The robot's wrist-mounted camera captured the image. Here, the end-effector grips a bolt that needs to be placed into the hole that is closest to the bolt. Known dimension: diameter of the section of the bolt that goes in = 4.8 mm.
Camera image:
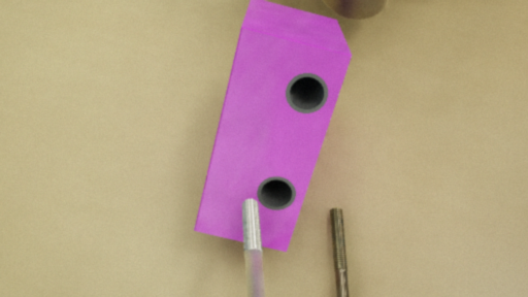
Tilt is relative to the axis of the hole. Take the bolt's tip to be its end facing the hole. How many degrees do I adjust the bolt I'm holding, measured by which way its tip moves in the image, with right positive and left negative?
6°
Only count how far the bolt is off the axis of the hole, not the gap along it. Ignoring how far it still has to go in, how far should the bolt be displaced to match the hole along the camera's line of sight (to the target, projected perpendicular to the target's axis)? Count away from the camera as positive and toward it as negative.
-2.7 mm
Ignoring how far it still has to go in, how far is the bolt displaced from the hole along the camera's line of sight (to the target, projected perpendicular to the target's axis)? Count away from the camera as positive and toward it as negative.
+2.7 mm
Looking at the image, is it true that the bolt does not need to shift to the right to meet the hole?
No
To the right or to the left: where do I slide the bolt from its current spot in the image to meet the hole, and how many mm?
To the right, 7.5 mm
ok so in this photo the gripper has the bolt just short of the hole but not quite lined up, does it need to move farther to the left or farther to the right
farther to the right
